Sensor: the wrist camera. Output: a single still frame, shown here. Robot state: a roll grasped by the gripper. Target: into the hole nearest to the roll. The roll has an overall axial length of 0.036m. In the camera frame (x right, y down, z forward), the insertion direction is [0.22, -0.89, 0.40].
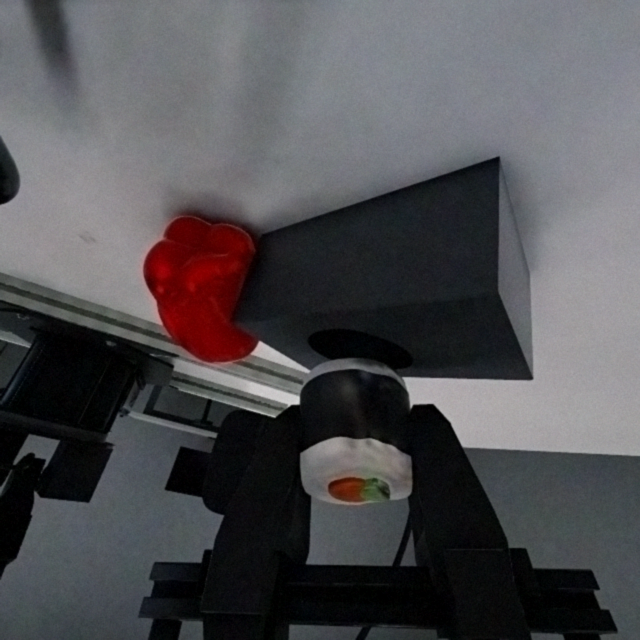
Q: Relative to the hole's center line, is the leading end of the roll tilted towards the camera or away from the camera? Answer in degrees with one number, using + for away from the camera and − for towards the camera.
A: 19.7
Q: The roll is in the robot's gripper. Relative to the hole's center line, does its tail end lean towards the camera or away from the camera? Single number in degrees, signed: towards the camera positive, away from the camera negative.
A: 19.7
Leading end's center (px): (353, 384)
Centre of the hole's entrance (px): (359, 352)
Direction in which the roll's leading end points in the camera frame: [0.03, -0.72, 0.70]
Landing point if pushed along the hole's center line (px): (359, 351)
